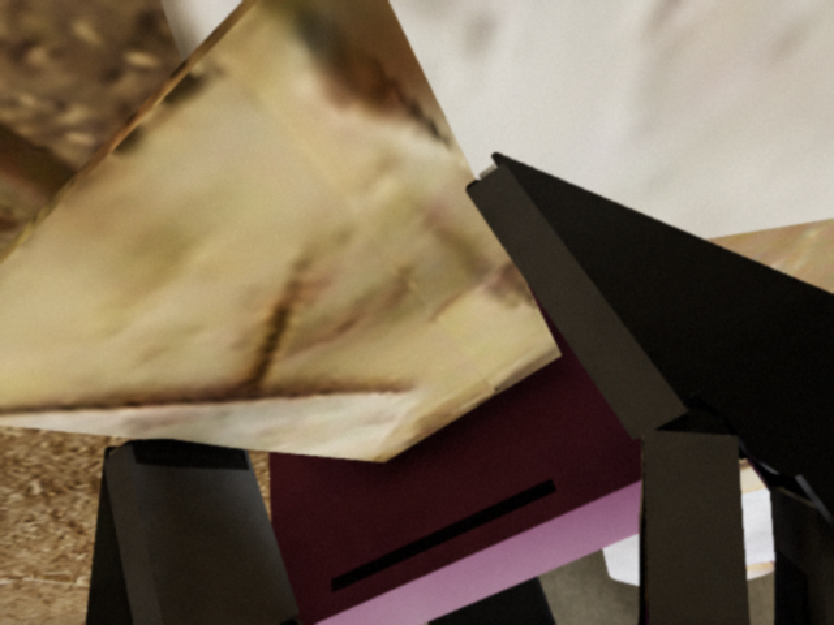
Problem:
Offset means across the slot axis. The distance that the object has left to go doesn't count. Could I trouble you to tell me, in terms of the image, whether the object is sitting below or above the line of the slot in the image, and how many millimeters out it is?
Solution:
Above, 32.4 mm
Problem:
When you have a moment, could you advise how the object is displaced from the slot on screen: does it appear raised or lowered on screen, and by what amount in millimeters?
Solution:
Raised, 32.4 mm
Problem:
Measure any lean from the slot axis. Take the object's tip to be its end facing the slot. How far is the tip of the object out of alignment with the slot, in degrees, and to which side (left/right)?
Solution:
2 degrees, right
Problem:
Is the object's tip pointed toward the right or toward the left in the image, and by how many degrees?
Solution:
Toward the right, 2°
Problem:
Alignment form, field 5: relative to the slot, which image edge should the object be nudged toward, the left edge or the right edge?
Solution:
Left edge
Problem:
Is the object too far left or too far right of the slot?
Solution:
right
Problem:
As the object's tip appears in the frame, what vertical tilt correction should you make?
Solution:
Tip tilted down
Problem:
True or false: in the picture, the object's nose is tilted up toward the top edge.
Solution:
True
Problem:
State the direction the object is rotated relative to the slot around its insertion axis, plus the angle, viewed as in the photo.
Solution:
counterclockwise, 2°
